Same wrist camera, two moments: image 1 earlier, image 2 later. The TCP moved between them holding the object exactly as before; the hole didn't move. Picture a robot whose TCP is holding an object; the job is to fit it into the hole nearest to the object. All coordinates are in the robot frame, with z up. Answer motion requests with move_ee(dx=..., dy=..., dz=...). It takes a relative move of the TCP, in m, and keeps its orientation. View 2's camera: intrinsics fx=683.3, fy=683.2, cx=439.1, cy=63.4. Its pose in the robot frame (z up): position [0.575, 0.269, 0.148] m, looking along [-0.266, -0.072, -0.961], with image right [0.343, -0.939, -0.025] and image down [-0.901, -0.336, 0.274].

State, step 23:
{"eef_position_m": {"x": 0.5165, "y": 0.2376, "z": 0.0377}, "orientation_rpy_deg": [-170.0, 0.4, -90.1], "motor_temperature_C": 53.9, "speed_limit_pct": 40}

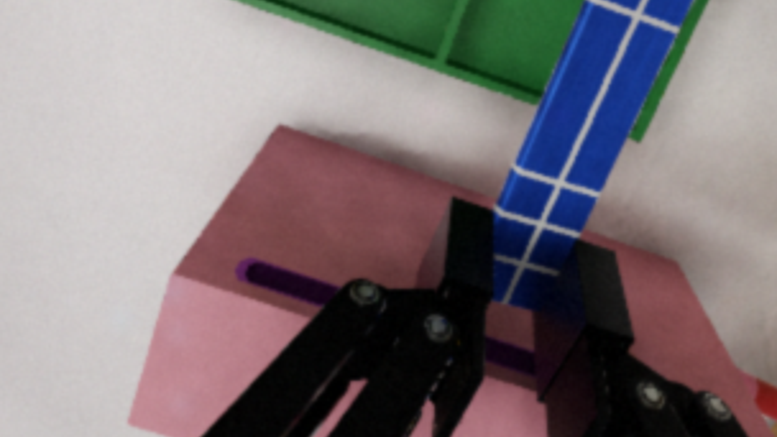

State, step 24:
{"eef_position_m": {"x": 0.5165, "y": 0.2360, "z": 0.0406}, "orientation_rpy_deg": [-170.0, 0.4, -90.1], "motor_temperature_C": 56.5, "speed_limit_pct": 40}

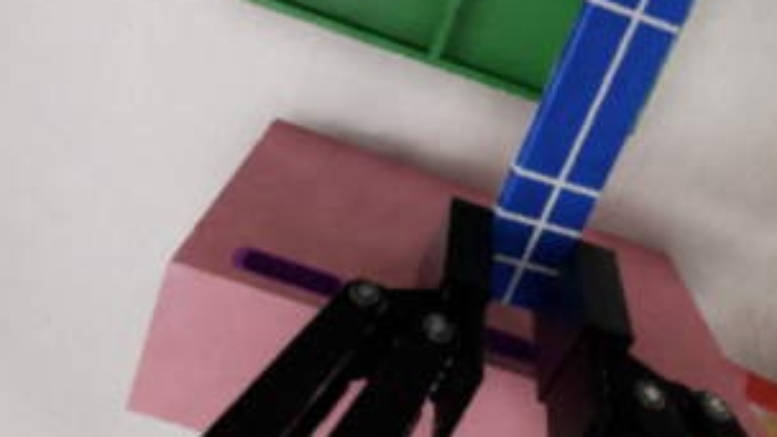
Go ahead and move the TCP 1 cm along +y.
move_ee(dx=0.0000, dy=0.0100, dz=0.0000)
